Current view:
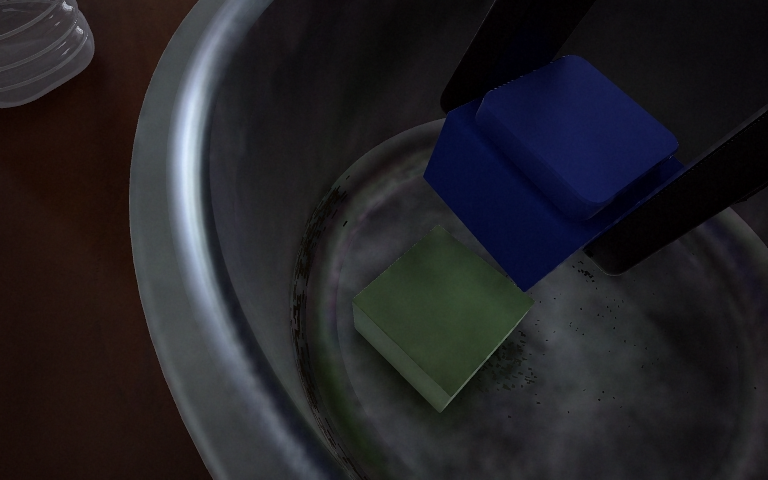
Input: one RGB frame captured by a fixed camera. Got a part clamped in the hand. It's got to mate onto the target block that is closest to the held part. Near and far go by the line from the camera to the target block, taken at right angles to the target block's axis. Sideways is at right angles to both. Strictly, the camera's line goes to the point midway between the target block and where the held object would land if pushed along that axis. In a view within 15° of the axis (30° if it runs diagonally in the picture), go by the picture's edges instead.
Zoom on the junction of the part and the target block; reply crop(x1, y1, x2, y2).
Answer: crop(280, 20, 740, 480)
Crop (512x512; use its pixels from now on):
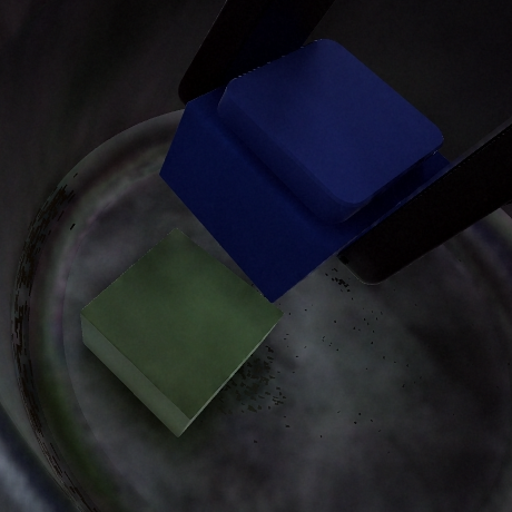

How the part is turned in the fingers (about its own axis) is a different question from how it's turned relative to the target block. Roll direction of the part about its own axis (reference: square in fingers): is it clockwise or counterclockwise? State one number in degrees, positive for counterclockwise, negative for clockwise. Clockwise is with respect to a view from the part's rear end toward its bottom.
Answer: -1

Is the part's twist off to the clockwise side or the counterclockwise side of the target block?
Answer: clockwise

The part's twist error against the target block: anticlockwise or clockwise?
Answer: The twist error is clockwise.

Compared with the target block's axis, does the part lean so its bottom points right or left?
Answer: left

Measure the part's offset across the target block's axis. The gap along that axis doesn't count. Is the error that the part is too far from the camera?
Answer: Yes

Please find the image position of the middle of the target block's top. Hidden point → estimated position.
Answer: (182,311)

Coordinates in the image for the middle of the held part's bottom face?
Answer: (269,199)

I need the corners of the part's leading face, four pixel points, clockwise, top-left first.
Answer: (157,174), (267,116), (377,222), (270,304)

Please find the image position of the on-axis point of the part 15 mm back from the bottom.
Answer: (308,149)

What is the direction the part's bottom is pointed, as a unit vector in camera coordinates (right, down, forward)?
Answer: [-0.15, 0.47, 0.87]

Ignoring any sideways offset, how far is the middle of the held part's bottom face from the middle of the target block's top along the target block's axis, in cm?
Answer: 2.14 cm

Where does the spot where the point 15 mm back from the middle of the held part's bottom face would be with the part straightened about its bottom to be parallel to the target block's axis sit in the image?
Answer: (296,143)

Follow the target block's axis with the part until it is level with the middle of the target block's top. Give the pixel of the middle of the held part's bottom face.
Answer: (241,256)
